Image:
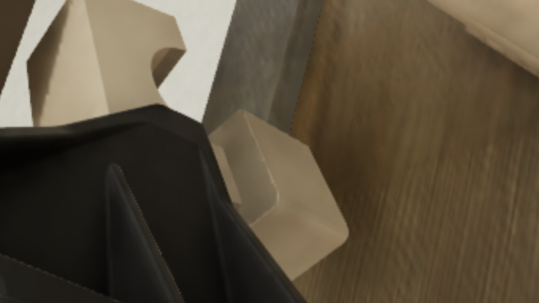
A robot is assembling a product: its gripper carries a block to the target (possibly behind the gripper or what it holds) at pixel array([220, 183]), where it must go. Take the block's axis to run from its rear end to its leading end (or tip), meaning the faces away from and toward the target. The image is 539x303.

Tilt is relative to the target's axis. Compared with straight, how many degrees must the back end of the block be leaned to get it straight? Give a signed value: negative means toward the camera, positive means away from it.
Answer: -9°

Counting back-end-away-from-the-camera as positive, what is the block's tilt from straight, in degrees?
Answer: 9 degrees

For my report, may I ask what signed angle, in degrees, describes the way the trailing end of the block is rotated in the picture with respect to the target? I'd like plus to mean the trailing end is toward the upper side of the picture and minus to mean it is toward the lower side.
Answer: -8°

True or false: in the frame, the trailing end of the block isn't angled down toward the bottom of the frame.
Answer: False

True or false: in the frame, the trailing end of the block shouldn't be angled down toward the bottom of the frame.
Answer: True

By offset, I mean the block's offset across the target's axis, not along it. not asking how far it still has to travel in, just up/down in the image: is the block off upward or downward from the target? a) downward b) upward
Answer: b

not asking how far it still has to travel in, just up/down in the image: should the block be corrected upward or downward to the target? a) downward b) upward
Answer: a

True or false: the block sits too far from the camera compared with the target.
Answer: False

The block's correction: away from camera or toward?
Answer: Away from the camera.
